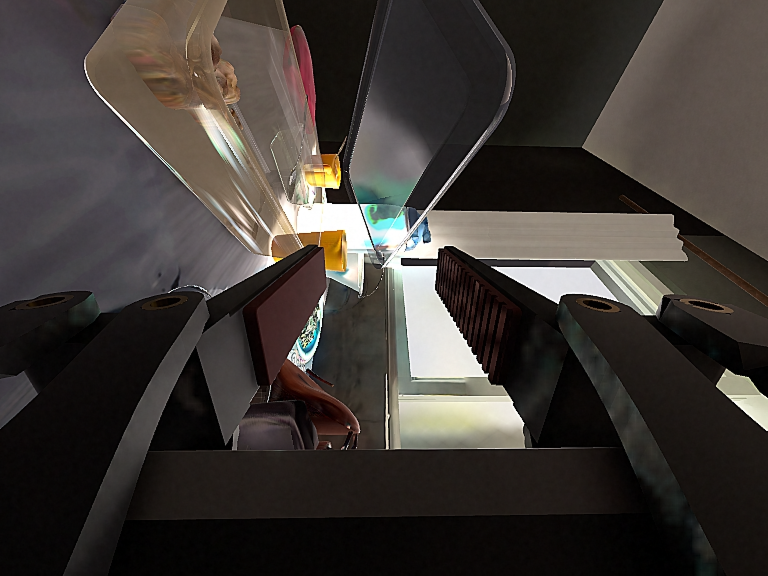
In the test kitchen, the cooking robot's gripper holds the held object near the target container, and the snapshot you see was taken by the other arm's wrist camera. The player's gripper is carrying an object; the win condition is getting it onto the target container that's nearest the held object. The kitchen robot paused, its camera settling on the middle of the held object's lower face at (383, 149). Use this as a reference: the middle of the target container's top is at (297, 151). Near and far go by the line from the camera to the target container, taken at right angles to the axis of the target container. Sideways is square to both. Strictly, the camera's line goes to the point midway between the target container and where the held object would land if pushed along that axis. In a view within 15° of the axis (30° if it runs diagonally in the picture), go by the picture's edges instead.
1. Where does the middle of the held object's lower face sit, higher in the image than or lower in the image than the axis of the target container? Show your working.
Leading end at (383, 149), target container at (297, 151)
Gap along the axis ≈ 94.2 mm
Pushed straight on, it lands at (291, 147)
Its miss has a component of 3.6 px up in the image
Scale that way ≈ 1.1 px/mm
Offset = 3.6 / 1.1 = 3.3 mm
So: higher
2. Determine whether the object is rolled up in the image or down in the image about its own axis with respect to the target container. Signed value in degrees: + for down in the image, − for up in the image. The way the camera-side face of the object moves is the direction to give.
3
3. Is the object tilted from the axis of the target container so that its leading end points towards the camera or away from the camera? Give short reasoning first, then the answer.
If it were straight, the object would be seen about 91° from end-on
It's seen about 117° from end-on
Its rear end leans 117 - 91 = 26° away from the camera, so its leading end points towards the camera
So: towards
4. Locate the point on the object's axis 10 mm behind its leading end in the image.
(392, 149)
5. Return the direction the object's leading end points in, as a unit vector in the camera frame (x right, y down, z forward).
[-0.89, 0.20, -0.41]
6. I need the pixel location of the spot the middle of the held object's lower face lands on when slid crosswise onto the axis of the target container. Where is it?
(383, 153)
